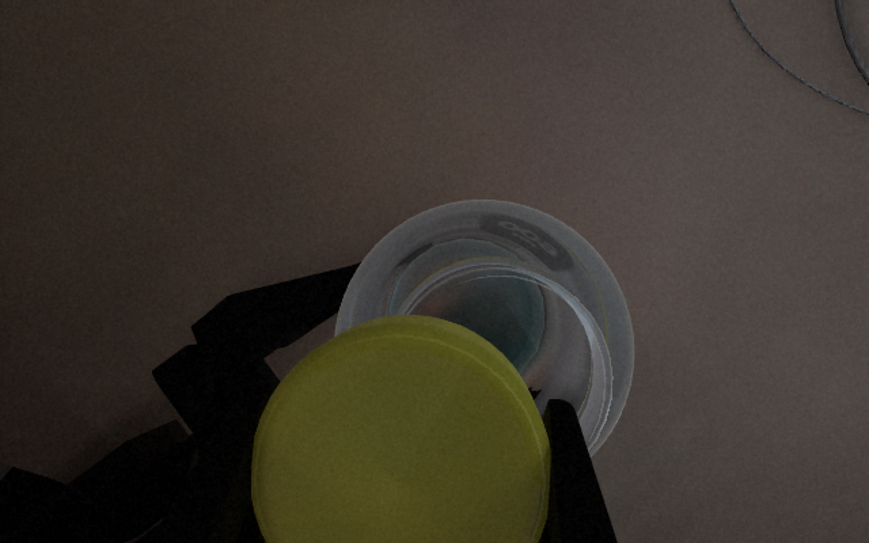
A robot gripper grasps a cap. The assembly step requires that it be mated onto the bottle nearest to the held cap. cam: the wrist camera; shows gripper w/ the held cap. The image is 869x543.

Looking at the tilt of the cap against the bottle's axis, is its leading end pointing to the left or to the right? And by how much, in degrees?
Right, 1°
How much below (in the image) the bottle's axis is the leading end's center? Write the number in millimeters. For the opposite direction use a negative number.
+10
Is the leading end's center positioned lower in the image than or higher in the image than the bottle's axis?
Lower
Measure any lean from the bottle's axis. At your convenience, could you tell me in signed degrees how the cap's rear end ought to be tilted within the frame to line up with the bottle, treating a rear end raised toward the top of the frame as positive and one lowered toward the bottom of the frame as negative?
+2°
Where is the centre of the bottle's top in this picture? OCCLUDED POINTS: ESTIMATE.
(498, 380)
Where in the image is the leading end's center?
(409, 445)
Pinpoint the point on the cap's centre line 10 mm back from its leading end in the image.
(403, 463)
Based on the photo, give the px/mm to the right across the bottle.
6.2
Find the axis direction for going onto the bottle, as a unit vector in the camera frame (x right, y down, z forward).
[0.03, 0.01, 1.00]
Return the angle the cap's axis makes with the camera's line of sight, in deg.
15°
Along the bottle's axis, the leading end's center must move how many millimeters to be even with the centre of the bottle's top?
Can't tell exactly from nearly end-on: about 0 to 12 mm. A side view would help.
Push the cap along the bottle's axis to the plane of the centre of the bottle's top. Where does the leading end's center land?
(410, 440)
